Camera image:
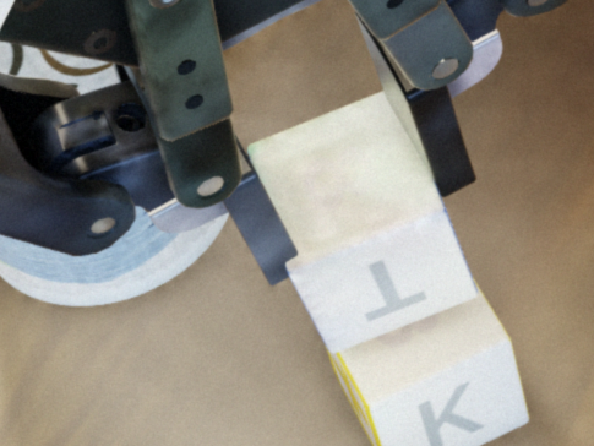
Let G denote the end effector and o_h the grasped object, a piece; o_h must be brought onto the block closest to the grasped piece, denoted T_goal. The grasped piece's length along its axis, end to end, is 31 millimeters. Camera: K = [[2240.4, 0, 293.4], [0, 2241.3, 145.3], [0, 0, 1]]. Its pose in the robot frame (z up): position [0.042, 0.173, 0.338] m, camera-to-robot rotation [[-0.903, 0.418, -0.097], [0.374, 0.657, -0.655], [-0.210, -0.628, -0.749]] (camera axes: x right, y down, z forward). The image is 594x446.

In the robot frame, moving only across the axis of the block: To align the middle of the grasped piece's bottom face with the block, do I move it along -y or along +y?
+y
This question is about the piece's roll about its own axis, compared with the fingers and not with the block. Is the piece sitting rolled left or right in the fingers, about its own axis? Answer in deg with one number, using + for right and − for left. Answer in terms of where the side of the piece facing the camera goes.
-7.7
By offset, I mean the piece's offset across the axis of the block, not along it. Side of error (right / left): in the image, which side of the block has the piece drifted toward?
Left
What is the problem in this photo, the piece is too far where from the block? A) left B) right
A
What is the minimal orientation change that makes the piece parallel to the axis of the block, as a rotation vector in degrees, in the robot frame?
[5, -5, 0]
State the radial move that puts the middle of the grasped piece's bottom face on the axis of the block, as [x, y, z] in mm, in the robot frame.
[0.4, 10.8, 0.0]
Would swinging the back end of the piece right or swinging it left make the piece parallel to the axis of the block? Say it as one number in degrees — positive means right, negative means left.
4.3
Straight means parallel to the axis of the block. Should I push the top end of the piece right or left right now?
Right
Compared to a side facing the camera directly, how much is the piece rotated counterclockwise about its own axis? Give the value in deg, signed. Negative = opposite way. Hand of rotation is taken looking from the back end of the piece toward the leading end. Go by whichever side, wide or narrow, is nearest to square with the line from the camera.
-4.0
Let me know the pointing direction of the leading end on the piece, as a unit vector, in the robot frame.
[-0.09, -0.08, -0.99]
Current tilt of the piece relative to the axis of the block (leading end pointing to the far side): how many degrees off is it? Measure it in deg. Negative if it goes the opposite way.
5.7
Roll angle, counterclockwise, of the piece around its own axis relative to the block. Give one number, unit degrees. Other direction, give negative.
-7.8
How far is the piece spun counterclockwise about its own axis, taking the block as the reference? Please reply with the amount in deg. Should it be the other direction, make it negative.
-7.8
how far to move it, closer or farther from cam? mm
closer, 10.7 mm
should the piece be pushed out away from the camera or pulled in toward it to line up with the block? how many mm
pulled in toward the camera, 10.7 mm
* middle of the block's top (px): (407, 316)
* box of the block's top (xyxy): [306, 229, 513, 408]
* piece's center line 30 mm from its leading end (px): (344, 181)
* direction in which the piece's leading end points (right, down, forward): [0.26, 0.53, 0.81]
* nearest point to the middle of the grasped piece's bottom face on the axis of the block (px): (404, 305)
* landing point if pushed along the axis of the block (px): (386, 275)
